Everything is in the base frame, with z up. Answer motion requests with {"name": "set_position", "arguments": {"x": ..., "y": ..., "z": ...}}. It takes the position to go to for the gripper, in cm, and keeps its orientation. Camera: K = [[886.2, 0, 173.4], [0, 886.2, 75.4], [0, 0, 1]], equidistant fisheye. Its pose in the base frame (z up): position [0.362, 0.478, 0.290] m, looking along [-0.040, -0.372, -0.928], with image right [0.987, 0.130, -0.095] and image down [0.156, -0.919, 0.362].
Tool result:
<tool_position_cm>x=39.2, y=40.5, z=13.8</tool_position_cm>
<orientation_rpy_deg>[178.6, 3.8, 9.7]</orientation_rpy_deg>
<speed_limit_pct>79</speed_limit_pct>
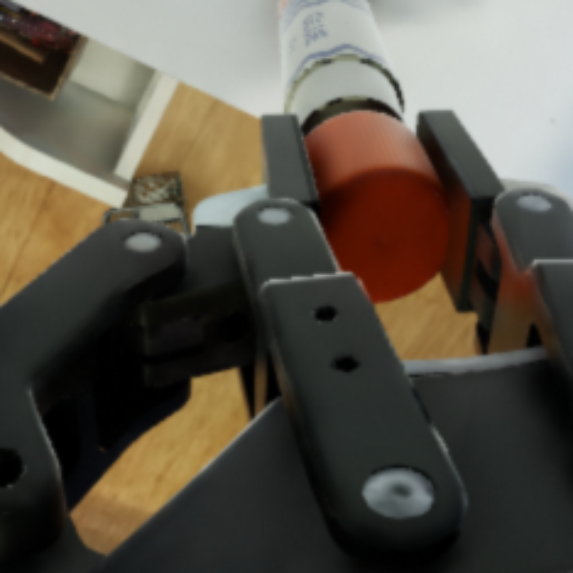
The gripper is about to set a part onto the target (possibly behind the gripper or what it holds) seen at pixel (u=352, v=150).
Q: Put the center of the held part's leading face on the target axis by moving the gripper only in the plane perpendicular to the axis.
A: {"name": "set_position", "arguments": {"x": 39.1, "y": 40.6, "z": 13.8}}
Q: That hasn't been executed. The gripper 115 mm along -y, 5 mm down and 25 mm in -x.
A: {"name": "set_position", "arguments": {"x": 36.7, "y": 29.0, "z": 13.3}}
